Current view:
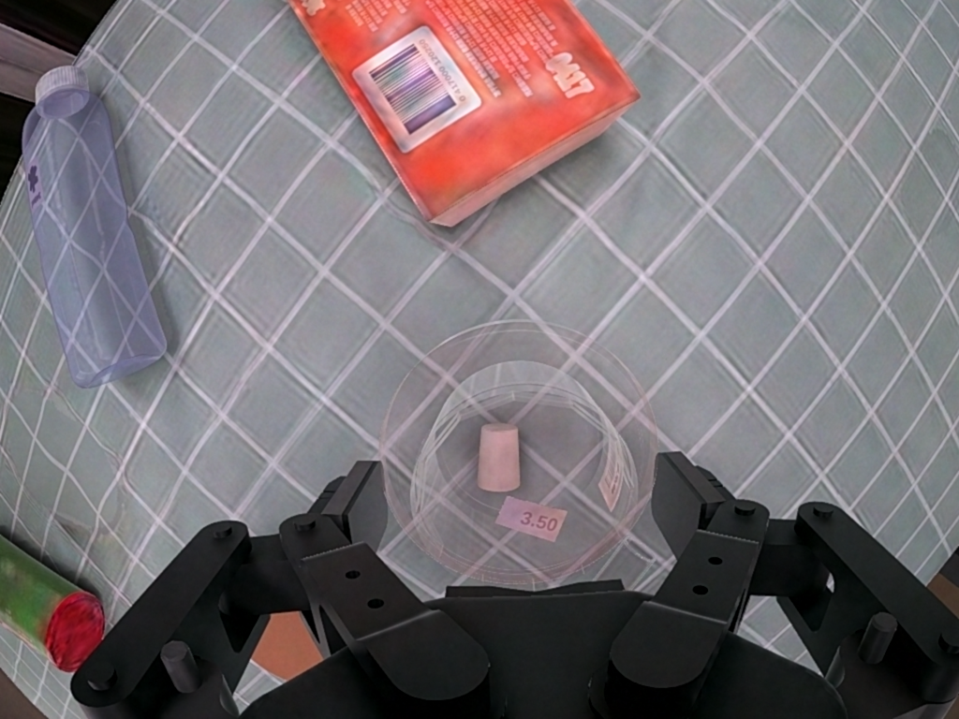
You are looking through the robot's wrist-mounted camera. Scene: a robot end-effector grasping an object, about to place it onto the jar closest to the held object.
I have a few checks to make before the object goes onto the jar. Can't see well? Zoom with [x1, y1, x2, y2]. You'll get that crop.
[240, 200, 730, 690]
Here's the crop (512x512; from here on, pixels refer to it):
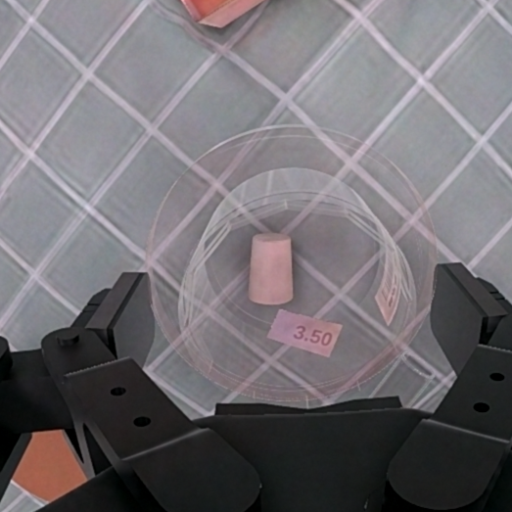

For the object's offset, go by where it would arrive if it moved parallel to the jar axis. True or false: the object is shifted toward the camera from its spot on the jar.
True

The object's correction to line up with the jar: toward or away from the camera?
Away

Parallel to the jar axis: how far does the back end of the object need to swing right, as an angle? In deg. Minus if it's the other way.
0

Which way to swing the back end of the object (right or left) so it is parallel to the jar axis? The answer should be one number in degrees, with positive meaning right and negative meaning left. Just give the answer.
0
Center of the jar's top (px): [298, 317]
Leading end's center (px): [291, 266]
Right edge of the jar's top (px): [412, 302]
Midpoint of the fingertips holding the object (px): [293, 295]
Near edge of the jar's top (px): [286, 205]
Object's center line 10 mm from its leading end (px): [293, 279]
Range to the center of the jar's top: 16.9 cm
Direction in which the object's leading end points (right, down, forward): [0.04, -0.16, 0.99]
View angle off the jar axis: 26 degrees

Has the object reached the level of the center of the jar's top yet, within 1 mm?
No
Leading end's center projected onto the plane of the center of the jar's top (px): [290, 254]
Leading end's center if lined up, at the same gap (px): [299, 332]
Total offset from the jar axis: 21.9 mm
